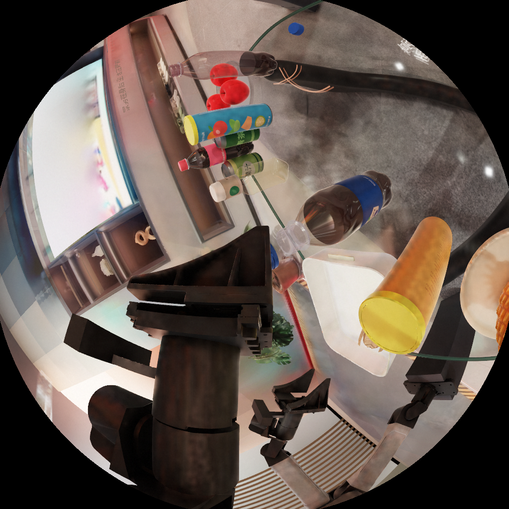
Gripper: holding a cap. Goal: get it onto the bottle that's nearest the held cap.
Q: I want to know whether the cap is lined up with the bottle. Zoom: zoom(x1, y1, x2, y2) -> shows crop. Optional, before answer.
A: zoom(240, 200, 340, 300)
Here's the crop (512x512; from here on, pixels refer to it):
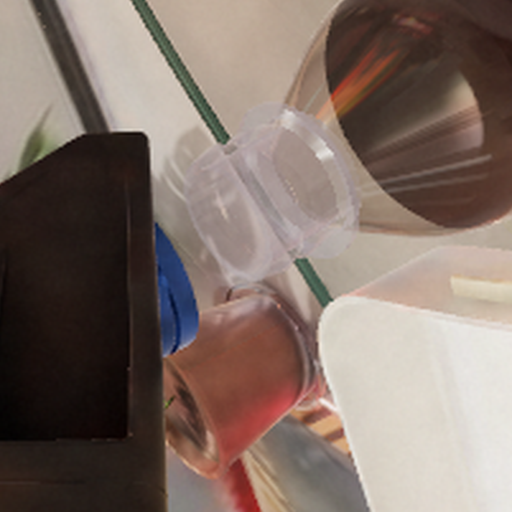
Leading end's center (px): [144, 268]
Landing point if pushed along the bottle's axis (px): [226, 221]
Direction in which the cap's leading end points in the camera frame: [0.83, -0.46, 0.31]
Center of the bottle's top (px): [226, 221]
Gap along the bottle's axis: 19.0 mm
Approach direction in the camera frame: [0.83, -0.47, 0.32]
